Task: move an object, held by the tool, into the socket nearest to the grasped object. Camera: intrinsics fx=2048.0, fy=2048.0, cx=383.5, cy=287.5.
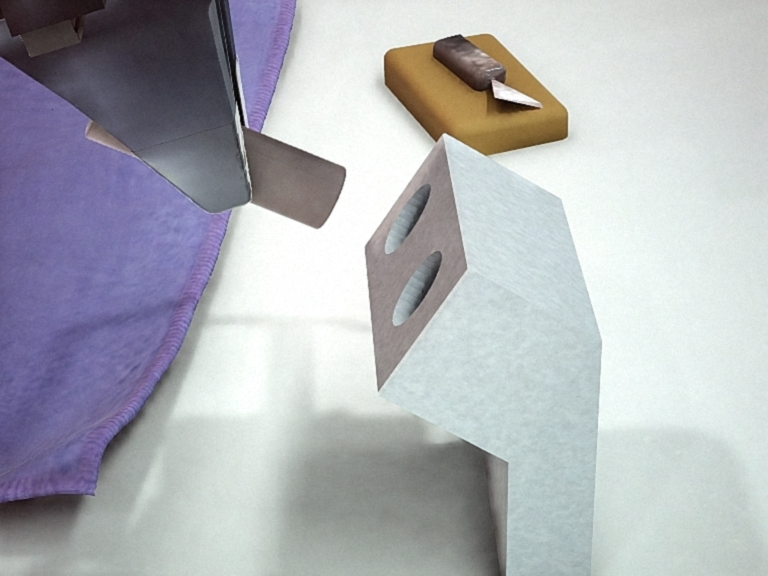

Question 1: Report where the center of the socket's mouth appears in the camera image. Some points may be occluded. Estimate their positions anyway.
(407, 218)

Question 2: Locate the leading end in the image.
(332, 199)

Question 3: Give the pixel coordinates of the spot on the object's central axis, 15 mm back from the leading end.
(272, 175)

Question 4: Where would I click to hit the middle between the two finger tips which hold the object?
(223, 183)

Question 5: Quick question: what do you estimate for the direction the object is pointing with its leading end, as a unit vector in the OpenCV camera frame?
[0.90, 0.35, 0.25]

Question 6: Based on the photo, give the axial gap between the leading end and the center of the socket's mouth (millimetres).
18 mm

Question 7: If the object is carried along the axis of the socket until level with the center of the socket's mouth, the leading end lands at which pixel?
(399, 235)

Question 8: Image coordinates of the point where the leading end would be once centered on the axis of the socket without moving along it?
(340, 182)

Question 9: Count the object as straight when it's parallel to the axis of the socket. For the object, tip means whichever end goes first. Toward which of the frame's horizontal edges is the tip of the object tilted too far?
Toward the top edge

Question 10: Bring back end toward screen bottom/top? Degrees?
Toward screen top, 7°

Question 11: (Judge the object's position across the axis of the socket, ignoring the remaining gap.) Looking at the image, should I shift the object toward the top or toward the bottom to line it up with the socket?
Shift it toward the top of the image.

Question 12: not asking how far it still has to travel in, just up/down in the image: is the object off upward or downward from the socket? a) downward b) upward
a

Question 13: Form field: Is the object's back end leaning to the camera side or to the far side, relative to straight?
The back end leans 2° to the far side.

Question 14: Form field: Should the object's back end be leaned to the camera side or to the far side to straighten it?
The back end should be leaned 2° to the camera side.
